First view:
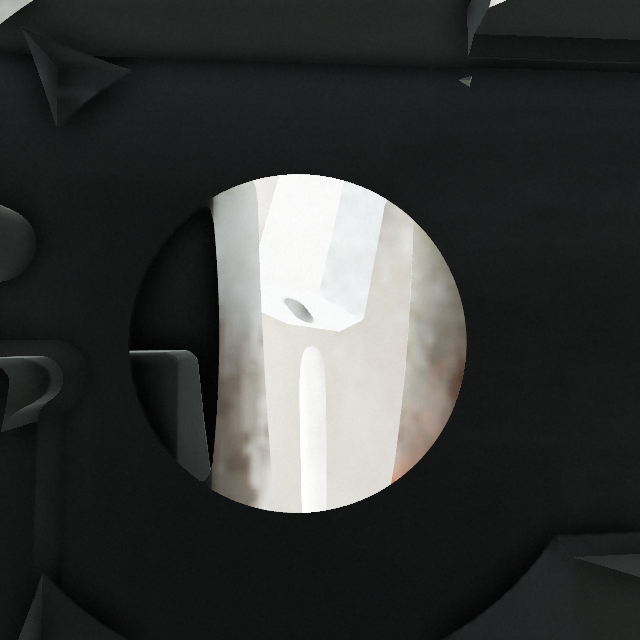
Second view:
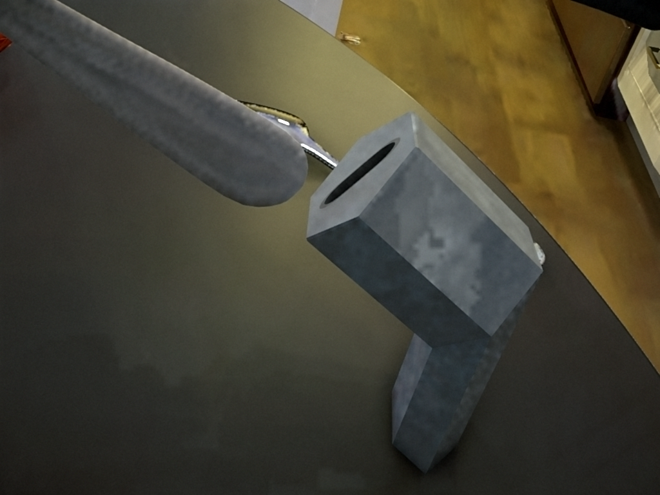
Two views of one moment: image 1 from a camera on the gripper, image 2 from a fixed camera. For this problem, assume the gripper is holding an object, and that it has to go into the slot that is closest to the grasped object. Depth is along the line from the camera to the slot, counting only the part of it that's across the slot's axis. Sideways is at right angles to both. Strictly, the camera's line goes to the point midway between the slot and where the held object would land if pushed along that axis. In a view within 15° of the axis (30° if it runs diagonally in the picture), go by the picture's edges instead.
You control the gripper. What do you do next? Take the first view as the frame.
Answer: Swing the object's rear end 12.9° to the left, pivoting on its leading end. Move the object 6.4 mm to the left and 10.7 mm toward the viewer. Then slide it straight in.
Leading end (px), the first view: [313, 347]
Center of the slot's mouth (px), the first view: [300, 311]
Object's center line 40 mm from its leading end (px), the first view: [314, 482]
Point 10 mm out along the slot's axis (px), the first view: [292, 344]
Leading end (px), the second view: [296, 191]
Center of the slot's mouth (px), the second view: [358, 173]
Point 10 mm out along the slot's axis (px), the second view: [327, 144]
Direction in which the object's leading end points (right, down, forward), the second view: [0.73, 0.45, 0.52]
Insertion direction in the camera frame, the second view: [0.70, 0.61, 0.36]
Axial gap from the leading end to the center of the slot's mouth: 7.5 mm
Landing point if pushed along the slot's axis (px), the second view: [320, 212]
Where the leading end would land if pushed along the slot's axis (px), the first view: [318, 325]
